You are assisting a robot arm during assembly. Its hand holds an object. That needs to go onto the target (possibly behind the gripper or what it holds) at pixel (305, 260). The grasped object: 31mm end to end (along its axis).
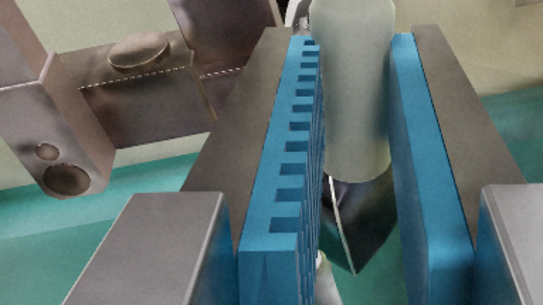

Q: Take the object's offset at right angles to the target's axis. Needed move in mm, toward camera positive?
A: -6.3 mm

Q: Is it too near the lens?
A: Yes

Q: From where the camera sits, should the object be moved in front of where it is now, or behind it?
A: behind

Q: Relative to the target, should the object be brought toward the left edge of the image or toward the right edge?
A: It should be brought toward the left edge.

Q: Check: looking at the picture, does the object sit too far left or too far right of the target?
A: Too far right

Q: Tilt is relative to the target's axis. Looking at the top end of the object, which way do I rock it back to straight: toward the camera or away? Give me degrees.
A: Toward the camera, 2°

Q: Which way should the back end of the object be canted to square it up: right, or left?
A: It should be canted left.

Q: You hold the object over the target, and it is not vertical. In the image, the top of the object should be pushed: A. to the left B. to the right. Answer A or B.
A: A

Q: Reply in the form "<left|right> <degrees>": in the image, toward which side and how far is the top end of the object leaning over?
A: right 10
